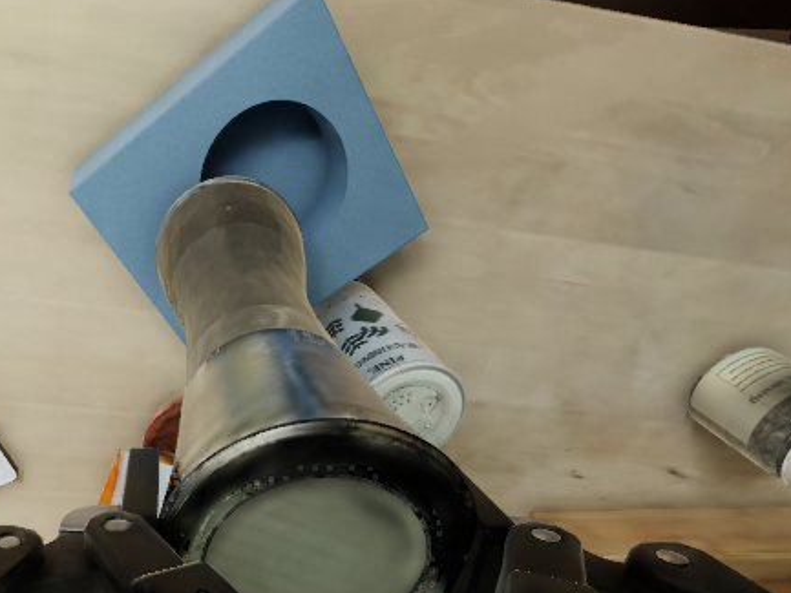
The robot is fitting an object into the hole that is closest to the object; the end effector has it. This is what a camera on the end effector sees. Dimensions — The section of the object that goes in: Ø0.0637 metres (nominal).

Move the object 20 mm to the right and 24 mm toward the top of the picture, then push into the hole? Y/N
No. Tilt the object's back end 4 deg to the right, pivoting on its leading end. Then make that move, and guide it straight in.
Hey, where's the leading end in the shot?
(228, 255)
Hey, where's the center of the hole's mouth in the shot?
(273, 186)
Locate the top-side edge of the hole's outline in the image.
(282, 99)
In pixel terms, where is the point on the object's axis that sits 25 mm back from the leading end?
(233, 275)
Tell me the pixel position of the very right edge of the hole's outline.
(348, 185)
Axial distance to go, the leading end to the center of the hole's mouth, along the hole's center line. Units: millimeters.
Hard to tell from this far: about 0 to 23 mm. A closer look would help.
